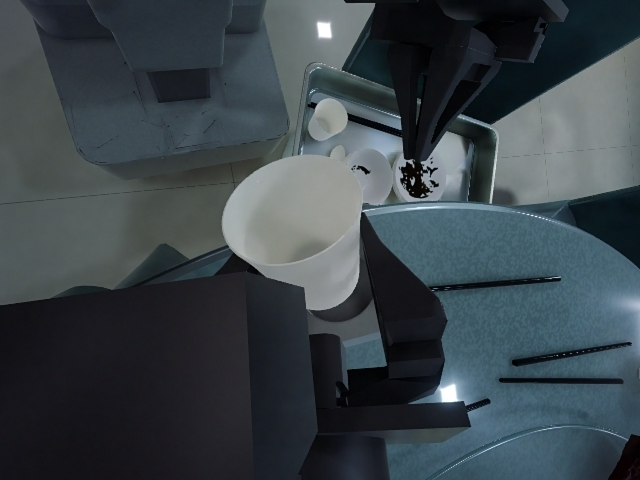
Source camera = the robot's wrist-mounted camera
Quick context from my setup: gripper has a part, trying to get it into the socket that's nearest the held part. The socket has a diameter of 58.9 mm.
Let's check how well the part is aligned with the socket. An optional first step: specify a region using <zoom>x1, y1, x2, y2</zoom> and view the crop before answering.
<zoom>250, 190, 440, 380</zoom>
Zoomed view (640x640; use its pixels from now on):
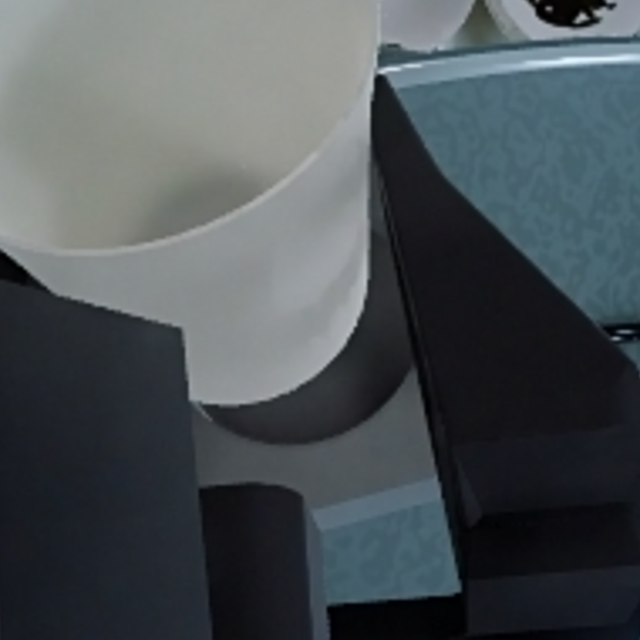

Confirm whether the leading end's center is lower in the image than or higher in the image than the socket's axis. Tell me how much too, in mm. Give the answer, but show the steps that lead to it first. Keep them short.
Leading end at x=240, y=287, socket at x=289, y=308
Gap along the axis ≈ 27.9 mm
Pushed straight in, it lands at x=266, y=326
Its miss has a component of 15.7 px toward the bottom of the picture
Scale that way ≈ 4.39 px/mm
Offset = 15.7 / 4.39 = 3.6 mm
Answer: 3.6 mm lower

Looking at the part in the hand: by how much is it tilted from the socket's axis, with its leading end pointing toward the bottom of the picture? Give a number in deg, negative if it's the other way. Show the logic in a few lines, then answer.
Leading end at x=240, y=287
50 mm back along its center line: x=174, y=136
If it were straight, that would be at x=171, y=187
The difference has a component of 52.5 px toward the top of the picture
At about 5.91 px/mm, that's 52.5 / 5.91 = 8.9 mm
Its tail end leans asin(8.9 / 50) = 10° that way, so its leading end points toward the bottom of the picture
Answer: 10

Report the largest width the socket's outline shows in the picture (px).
266

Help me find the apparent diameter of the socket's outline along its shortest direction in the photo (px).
254

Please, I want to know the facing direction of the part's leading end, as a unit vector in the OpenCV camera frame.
[0.21, 0.57, 0.80]
